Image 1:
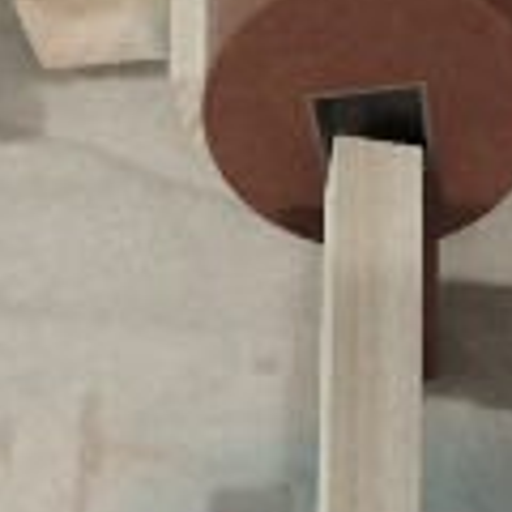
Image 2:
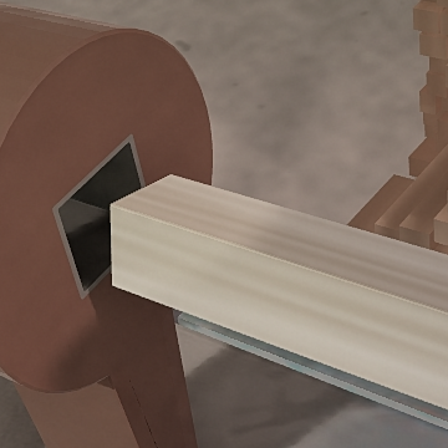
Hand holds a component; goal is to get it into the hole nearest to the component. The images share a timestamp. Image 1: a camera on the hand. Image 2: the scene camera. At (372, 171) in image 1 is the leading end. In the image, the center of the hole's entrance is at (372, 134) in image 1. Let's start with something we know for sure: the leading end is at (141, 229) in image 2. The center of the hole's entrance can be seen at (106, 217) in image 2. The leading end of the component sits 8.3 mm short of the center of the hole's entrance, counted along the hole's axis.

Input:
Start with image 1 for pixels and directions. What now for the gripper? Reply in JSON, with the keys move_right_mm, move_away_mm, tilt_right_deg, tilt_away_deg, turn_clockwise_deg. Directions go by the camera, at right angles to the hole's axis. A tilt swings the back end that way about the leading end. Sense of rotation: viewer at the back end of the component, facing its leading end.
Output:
{"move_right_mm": -0.1, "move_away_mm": -0.3, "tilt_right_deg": 0, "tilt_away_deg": 0, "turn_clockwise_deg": -18}
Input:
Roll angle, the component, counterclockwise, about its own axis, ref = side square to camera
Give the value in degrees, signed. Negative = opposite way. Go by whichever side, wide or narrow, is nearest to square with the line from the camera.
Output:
-10
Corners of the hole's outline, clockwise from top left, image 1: (312, 99), (420, 86), (428, 166), (329, 177)
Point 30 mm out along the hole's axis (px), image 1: (371, 266)
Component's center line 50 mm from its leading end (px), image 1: (369, 395)
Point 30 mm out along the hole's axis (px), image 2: (237, 258)
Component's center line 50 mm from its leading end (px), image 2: (380, 307)
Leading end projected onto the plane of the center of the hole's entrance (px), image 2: (107, 218)
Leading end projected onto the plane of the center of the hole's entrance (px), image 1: (372, 135)
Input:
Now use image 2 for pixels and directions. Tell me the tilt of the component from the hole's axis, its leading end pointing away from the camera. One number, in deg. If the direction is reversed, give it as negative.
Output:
0
